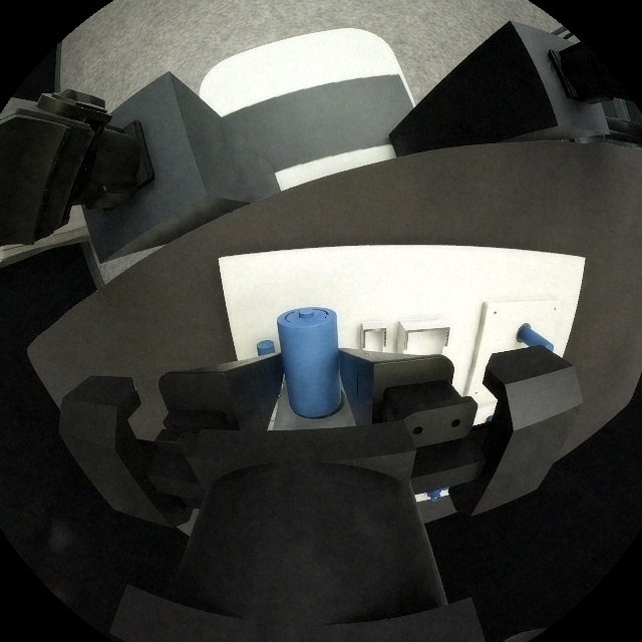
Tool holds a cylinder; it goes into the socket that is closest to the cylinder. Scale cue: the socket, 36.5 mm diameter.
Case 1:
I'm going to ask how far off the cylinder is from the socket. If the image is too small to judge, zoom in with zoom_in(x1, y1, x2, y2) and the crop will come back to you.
zoom_in(190, 280, 390, 480)
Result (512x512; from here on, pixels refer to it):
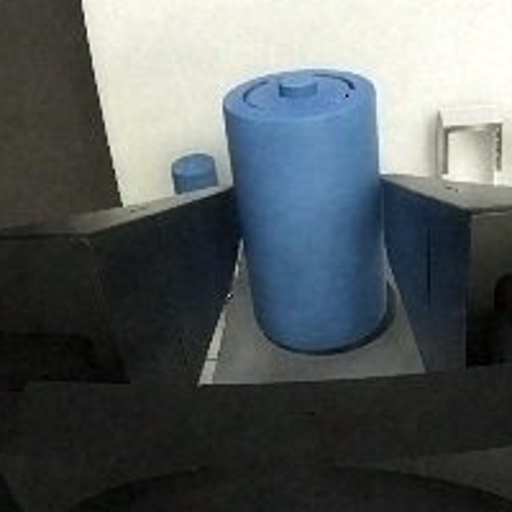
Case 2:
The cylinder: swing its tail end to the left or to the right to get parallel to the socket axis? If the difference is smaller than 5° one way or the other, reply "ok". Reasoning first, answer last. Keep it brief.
Leading end at (320, 309)
50 mm back along its center line: (301, 125)
If it were straight, that would be at (296, 130)
The difference has a component of 5.8 px to the right
At about 4.61 px/mm, that's 5.8 / 4.61 = 1.3 mm
Its tail end leans asin(1.3 / 50) = 1° that way, so its leading end points to the left
Answer: ok
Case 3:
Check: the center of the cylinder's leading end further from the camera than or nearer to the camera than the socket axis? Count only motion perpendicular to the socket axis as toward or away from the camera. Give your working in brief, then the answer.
Leading end at (320, 309), socket at (327, 306)
Gap along the axis ≈ 1.9 mm
Pushed straight in, it lands at (321, 315)
Its miss has a component of 8.5 px nearer to the camera
Scale that way ≈ 2.48 px/mm
Offset = 8.5 / 2.48 = 3.4 mm
Answer: nearer
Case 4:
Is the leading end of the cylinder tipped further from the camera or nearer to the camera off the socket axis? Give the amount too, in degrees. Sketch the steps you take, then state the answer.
If it were straight, the cylinder would be seen about 50° from end-on
It's seen about 53° from end-on
Its tail end leans 53 - 50 = 3° further from the camera, so its leading end points nearer to the camera
Answer: 3° nearer
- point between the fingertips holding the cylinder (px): (317, 194)
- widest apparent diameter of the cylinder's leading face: 132 px
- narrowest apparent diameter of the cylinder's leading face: 79 px
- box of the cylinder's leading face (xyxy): [255, 273, 386, 352]
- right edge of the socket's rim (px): (397, 296)
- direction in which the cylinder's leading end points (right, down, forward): [0.07, 0.94, 0.34]
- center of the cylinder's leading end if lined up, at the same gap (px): (326, 300)
